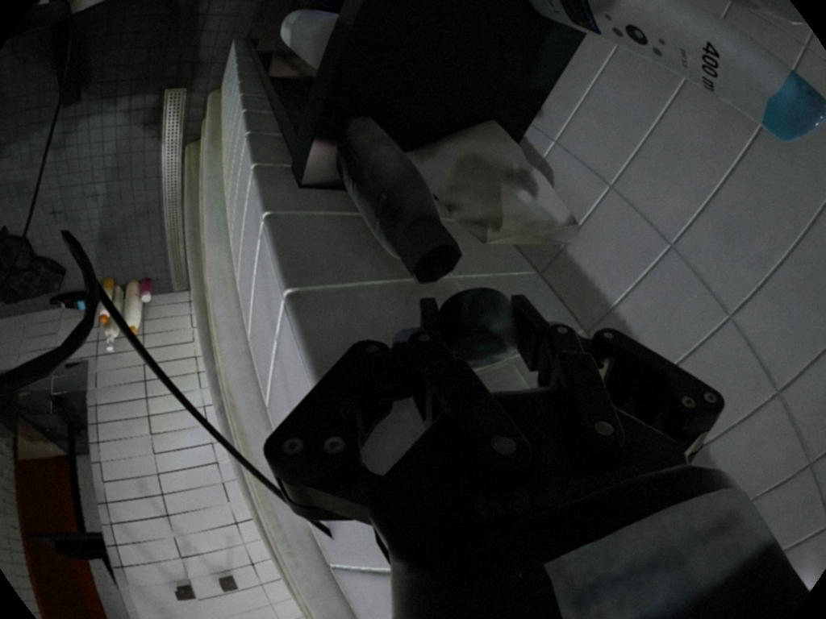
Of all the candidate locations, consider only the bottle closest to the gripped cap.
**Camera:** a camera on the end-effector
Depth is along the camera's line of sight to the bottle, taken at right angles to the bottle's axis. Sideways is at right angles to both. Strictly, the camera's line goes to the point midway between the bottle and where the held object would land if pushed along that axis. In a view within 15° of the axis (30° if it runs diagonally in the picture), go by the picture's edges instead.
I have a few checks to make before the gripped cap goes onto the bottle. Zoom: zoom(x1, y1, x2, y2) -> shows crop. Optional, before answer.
zoom(390, 200, 560, 370)
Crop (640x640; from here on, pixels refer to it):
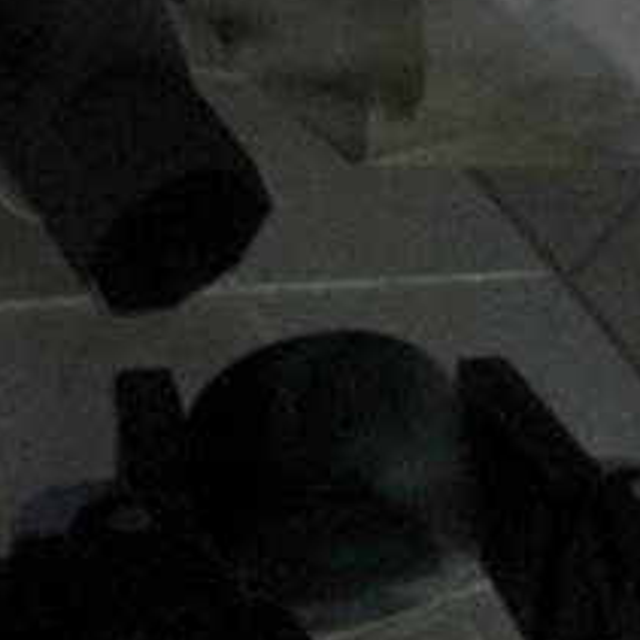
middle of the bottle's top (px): (180, 242)
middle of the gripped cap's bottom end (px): (318, 411)
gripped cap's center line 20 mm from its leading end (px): (342, 546)
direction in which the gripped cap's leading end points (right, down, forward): [-0.05, -0.81, 0.58]
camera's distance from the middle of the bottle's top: 17.8 cm
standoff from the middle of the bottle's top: 33 mm
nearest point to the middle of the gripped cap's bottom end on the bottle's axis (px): (302, 419)
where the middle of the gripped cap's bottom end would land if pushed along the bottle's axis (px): (194, 235)
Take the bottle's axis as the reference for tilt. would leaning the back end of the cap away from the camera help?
yes
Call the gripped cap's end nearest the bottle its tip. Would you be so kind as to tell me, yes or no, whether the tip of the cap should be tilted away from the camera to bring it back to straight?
No
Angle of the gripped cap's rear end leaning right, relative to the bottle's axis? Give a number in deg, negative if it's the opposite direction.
-20
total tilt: 24 deg
